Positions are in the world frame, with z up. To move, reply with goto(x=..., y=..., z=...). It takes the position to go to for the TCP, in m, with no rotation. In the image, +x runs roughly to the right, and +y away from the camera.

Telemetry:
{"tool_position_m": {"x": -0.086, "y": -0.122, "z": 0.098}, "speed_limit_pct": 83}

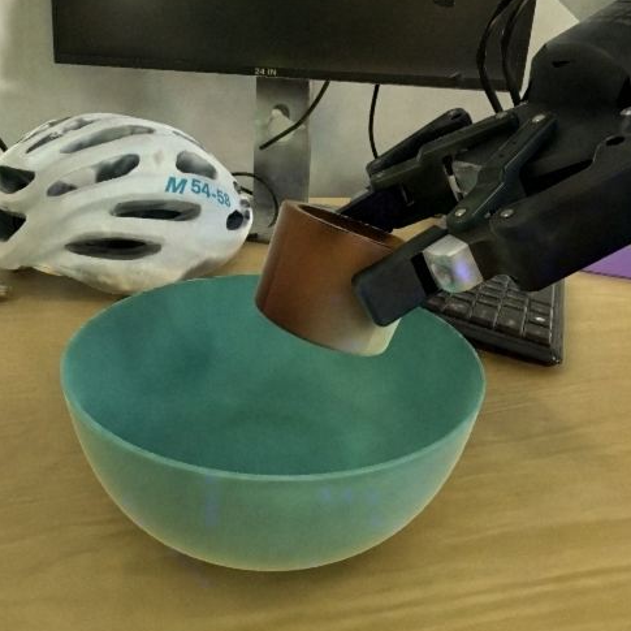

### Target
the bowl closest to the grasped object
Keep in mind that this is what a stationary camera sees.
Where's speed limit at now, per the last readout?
83%
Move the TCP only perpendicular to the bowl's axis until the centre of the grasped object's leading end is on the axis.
goto(x=-0.103, y=-0.121, z=0.098)
